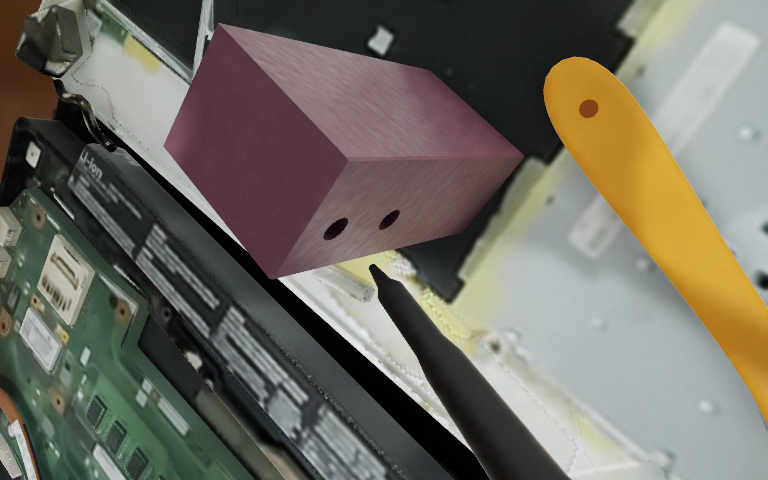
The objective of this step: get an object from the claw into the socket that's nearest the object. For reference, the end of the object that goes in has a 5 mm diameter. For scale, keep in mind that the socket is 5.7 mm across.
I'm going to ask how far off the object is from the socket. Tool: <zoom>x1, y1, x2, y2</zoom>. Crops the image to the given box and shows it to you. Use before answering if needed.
<zoom>270, 200, 500, 430</zoom>
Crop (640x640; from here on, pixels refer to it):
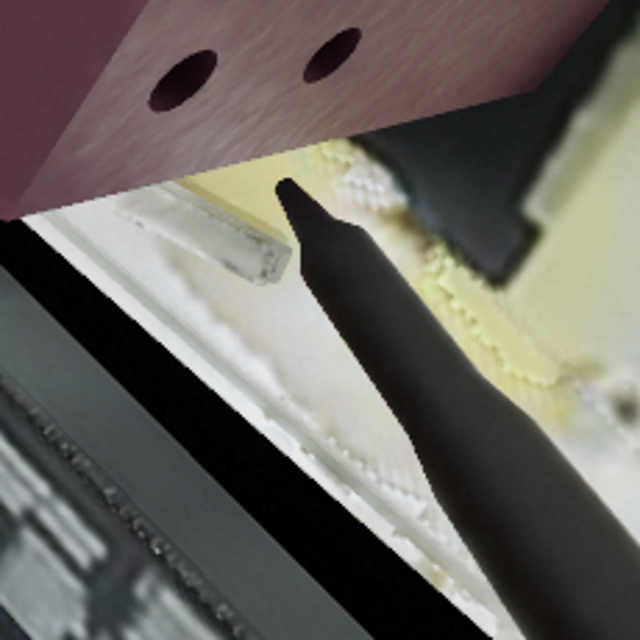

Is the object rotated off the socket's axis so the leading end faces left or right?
right

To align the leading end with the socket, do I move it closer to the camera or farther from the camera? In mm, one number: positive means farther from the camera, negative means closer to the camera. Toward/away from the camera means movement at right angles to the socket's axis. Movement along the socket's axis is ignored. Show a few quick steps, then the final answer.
Leading end at (284, 186), socket at (183, 81)
Gap along the axis ≈ 10.9 mm
Pushed straight in, it lands at (176, 65)
Its miss has a component of 16.3 px closer to the camera
Scale that way ≈ 6.2 px/mm
Offset = 16.3 / 6.2 = 2.6 mm
=> +2.6

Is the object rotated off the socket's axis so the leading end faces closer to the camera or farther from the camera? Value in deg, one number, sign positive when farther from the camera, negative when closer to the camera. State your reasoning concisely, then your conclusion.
If it were straight, the object would be seen about 72° from end-on
It's seen about 47° from end-on
Its rear end leans 72 - 47 = 25° closer to the camera, so its leading end points farther from the camera
=> +25
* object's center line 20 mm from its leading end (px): (446, 407)
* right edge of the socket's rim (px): (216, 52)
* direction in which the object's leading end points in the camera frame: [-0.45, -0.56, 0.70]
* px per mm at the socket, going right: 15.3
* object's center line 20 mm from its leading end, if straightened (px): (502, 432)
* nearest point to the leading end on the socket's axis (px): (288, 200)
